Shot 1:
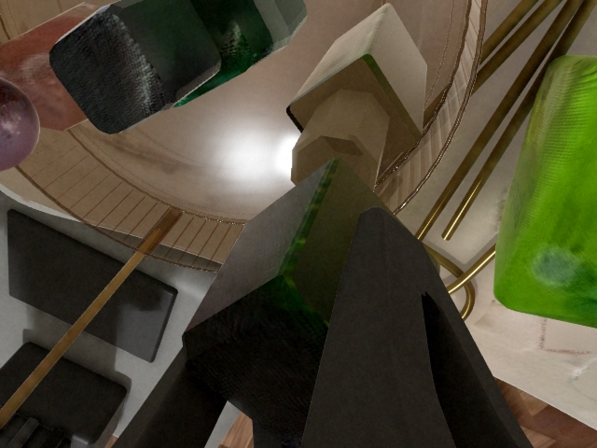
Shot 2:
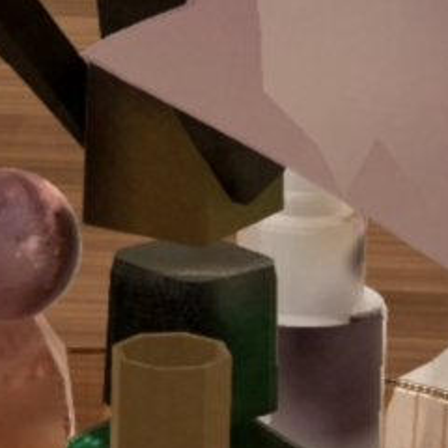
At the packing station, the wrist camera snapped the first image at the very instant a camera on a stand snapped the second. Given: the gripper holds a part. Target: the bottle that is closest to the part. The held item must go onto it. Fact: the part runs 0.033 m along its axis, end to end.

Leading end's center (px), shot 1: (338, 246)
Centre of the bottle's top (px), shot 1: (332, 172)
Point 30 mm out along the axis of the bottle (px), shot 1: (304, 242)
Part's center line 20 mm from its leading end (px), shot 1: (317, 320)
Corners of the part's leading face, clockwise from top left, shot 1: (240, 226), (338, 153), (444, 268), (339, 318)
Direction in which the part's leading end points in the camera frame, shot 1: [0.24, -0.58, 0.78]
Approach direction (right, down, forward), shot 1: [0.25, -0.56, 0.79]
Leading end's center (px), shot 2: (183, 215)
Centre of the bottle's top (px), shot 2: (172, 351)
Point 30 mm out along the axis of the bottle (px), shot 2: (175, 202)
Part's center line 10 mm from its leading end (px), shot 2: (184, 164)
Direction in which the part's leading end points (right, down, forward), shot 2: [-0.01, 0.95, 0.32]
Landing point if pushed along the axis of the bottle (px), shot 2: (179, 362)
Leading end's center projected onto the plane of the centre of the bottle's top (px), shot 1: (360, 176)
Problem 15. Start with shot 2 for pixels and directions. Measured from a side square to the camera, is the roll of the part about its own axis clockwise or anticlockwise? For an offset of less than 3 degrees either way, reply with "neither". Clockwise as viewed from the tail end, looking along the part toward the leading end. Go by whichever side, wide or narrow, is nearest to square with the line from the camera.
Clockwise
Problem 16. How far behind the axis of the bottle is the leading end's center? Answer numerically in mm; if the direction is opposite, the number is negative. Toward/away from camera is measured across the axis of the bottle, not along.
-7
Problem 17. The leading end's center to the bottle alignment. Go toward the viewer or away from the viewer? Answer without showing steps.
Away
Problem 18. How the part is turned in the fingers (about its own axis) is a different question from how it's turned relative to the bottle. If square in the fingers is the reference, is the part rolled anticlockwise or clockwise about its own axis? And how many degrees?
6 degrees anticlockwise
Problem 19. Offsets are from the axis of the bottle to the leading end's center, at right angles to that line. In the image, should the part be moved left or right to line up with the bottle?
Left
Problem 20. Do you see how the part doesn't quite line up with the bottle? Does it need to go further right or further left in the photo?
It needs to go further left.
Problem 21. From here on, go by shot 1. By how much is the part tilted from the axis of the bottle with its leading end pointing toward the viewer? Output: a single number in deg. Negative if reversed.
1
